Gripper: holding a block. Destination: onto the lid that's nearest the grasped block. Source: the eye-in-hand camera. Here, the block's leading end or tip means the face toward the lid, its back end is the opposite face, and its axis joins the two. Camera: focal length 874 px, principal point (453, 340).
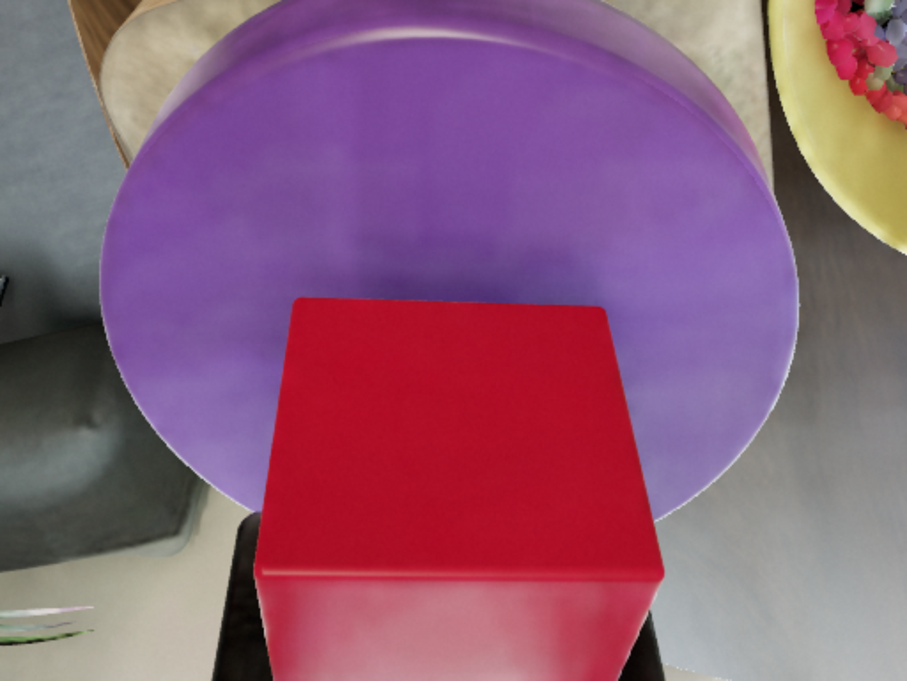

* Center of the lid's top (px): (446, 369)
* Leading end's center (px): (435, 487)
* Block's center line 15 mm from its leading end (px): (438, 607)
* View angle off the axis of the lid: 43 deg
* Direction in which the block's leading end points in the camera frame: [-0.03, -0.71, 0.71]
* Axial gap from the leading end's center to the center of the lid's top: 21.7 mm
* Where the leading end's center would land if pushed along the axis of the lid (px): (443, 360)
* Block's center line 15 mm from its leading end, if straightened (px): (427, 602)
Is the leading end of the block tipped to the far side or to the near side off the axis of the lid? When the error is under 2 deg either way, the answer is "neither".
Near side
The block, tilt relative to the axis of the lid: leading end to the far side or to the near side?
Near side
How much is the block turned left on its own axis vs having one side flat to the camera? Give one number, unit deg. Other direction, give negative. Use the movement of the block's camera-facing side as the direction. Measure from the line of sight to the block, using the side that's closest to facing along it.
-4
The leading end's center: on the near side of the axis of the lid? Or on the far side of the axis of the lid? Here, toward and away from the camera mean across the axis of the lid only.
Near side
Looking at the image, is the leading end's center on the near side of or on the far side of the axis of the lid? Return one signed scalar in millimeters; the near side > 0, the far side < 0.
1.7
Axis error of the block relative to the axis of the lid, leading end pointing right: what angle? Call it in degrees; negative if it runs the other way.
-4
